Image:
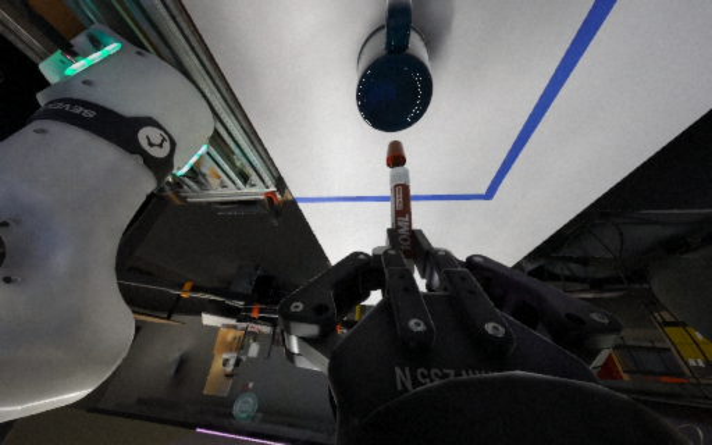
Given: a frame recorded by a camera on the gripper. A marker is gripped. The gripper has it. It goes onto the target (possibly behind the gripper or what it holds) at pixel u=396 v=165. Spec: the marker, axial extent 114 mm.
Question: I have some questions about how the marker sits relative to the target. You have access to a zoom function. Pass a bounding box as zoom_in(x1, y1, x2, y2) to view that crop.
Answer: zoom_in(320, 100, 460, 240)
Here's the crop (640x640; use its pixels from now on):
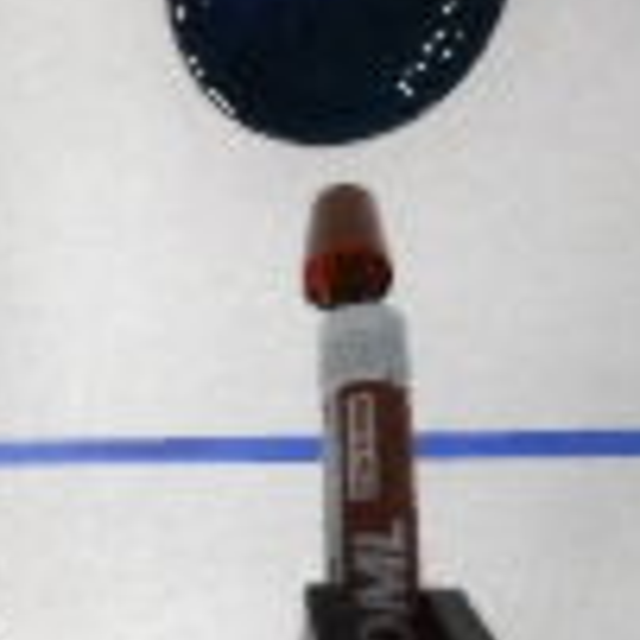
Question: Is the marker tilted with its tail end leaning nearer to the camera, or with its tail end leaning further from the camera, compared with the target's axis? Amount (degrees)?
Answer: further, 14°
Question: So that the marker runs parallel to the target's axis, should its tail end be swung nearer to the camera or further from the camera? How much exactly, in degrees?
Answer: nearer, 14°
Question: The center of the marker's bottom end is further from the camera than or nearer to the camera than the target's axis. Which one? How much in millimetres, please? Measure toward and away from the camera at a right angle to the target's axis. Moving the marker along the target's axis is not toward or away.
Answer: further, 2.5 mm
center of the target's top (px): (347, 299)
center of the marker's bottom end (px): (361, 327)
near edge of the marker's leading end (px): (360, 302)
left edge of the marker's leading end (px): (317, 331)
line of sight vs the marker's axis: 57°
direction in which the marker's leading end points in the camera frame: [0.03, -0.94, 0.33]
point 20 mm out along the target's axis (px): (350, 370)
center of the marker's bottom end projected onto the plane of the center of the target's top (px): (360, 307)
